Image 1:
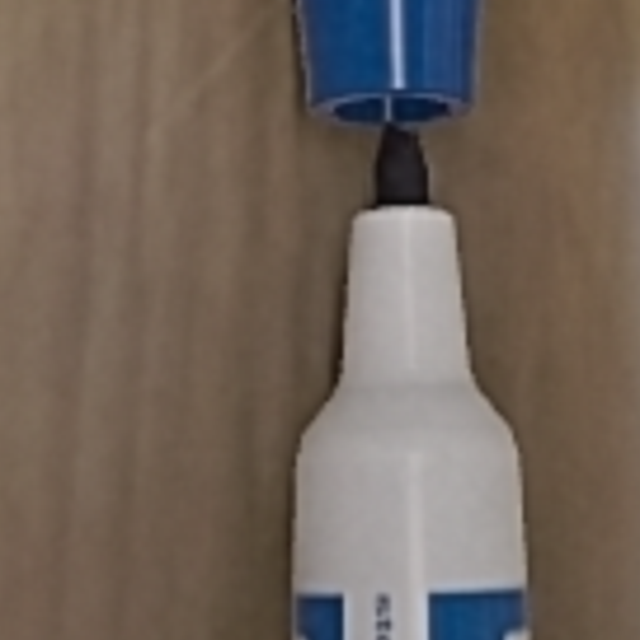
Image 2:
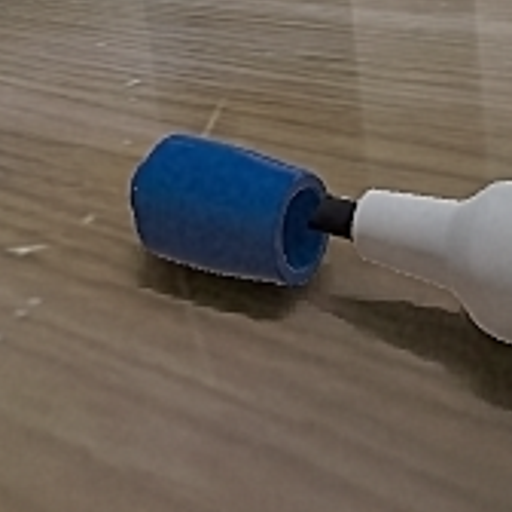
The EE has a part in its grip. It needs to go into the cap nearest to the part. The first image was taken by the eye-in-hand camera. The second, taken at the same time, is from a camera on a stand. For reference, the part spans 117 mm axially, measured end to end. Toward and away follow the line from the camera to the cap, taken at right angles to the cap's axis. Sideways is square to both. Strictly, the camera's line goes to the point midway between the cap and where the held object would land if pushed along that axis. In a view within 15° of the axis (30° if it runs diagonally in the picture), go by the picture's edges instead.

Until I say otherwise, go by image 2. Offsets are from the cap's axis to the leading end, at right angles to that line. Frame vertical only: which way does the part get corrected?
Toward the bottom
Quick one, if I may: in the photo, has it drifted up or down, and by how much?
Up, 1.7 mm
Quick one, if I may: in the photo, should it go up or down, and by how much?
Down, 1.7 mm
